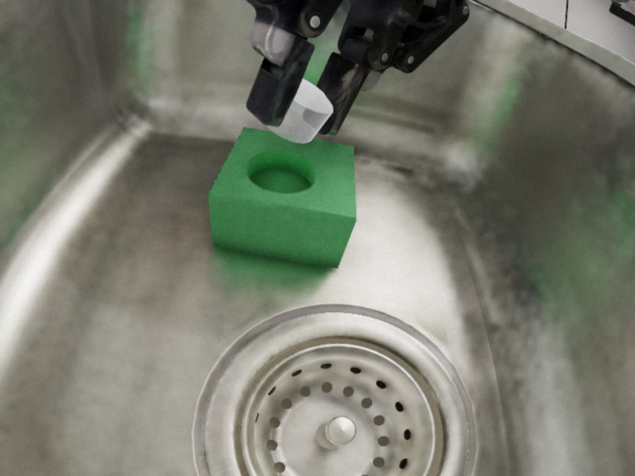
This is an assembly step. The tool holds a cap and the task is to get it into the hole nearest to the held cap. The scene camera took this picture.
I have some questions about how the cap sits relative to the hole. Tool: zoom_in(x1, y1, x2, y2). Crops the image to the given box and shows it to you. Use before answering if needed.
zoom_in(200, 30, 390, 220)
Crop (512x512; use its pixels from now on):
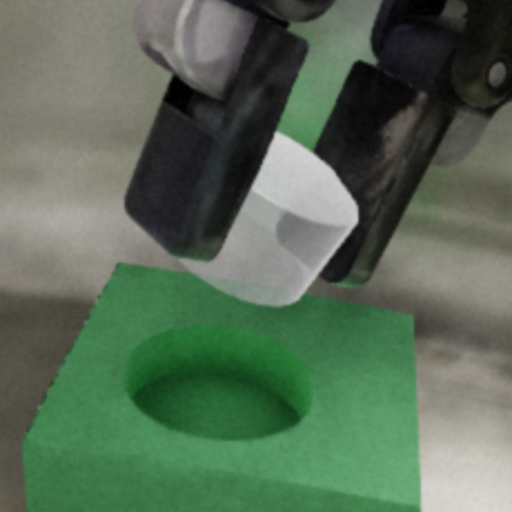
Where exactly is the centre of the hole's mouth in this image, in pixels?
(219, 377)
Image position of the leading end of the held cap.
(231, 247)
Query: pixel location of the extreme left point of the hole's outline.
(123, 366)
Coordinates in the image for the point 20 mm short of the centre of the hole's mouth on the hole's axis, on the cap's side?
(234, 277)
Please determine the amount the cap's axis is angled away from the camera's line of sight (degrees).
62.5
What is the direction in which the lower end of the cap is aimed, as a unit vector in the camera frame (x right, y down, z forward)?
[-0.54, 0.53, 0.65]
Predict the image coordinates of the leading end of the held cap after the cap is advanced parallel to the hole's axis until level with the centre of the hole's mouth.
(219, 335)
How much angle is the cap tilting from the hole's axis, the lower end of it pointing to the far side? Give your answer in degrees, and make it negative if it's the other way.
3.2
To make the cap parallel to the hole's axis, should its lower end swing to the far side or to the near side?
near side
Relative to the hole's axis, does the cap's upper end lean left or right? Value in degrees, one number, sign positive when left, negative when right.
-21.9
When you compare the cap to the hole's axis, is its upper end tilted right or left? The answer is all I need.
right
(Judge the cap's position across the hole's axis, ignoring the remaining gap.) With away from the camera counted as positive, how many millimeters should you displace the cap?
-13.4 mm
